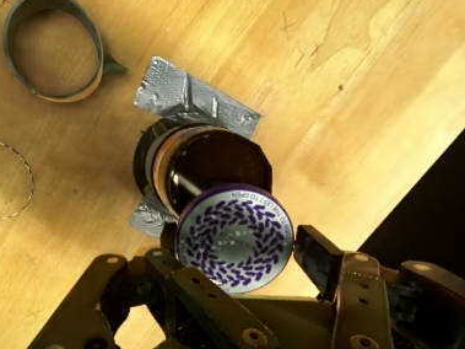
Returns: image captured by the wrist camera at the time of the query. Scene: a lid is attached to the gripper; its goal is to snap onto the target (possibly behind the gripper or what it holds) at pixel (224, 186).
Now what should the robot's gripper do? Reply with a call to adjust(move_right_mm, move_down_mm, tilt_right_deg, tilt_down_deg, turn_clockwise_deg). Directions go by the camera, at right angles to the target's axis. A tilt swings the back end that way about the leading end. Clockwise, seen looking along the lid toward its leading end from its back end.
adjust(-3.7, -29.8, 9, -4, 0)
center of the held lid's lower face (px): (231, 238)
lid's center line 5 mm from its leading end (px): (233, 242)
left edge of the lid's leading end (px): (174, 236)
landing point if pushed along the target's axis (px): (227, 234)
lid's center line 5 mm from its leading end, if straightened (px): (234, 241)
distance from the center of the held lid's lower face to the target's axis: 30.1 mm
